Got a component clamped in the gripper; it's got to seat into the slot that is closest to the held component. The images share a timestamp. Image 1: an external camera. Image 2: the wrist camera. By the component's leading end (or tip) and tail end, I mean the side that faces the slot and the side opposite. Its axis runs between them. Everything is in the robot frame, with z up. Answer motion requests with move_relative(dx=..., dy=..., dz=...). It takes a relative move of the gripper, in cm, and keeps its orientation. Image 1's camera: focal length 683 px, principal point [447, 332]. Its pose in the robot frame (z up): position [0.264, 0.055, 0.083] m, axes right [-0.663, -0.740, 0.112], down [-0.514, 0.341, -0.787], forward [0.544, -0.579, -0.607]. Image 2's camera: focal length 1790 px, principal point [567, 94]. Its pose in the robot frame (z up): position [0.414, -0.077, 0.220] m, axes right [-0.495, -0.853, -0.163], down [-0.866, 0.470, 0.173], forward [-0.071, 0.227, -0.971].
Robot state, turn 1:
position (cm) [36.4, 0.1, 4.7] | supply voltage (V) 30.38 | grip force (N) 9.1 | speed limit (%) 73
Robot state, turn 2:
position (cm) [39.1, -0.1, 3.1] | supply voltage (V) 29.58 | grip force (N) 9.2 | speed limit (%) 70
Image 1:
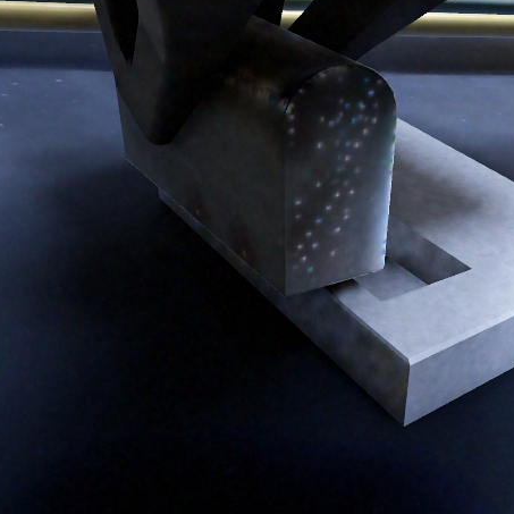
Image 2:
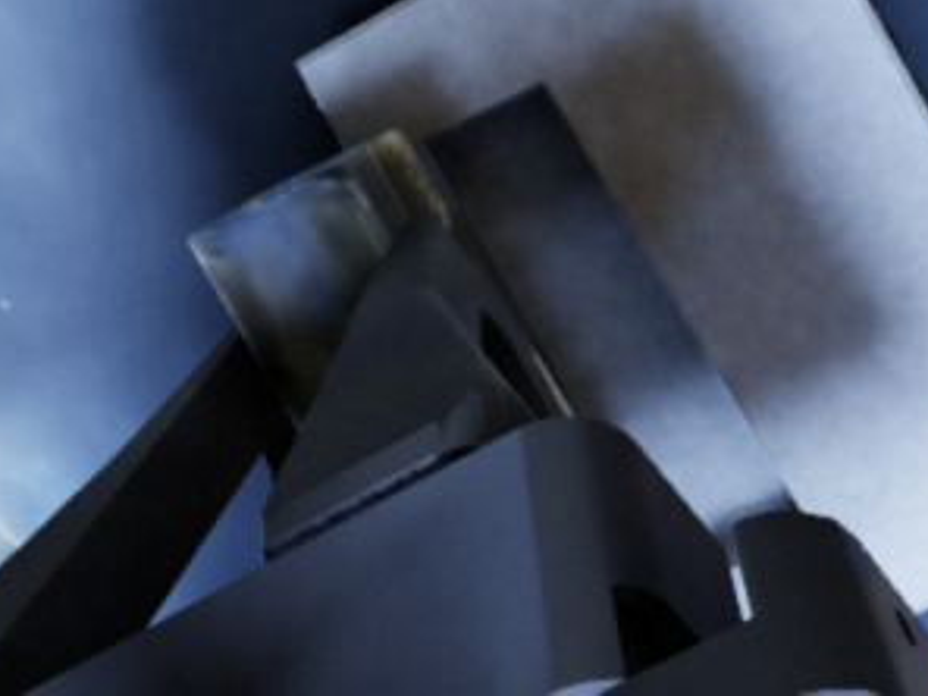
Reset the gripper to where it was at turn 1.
move_relative(dx=-2.7, dy=0.2, dz=1.6)
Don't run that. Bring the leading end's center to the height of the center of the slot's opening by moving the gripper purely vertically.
move_relative(dx=0.0, dy=0.0, dz=-0.3)
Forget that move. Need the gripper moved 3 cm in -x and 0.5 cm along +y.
move_relative(dx=-3.0, dy=0.5, dz=0.0)
